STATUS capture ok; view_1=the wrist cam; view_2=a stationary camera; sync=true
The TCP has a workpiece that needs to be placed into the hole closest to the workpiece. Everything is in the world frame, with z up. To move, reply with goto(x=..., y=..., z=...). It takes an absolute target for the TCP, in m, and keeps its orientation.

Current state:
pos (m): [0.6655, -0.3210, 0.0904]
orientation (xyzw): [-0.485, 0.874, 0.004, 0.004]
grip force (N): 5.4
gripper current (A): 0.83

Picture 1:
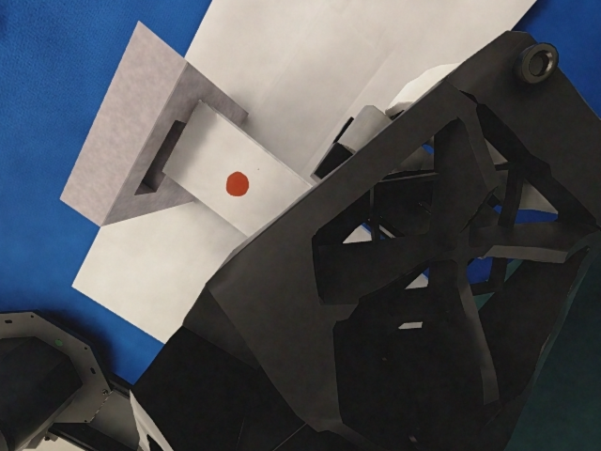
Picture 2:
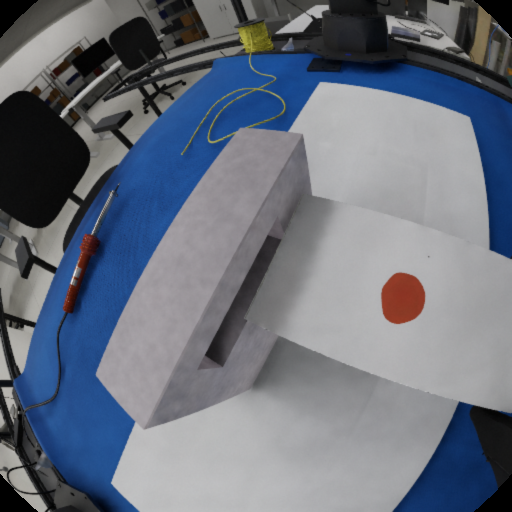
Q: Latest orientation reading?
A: [-0.485, 0.874, 0.004, 0.004]
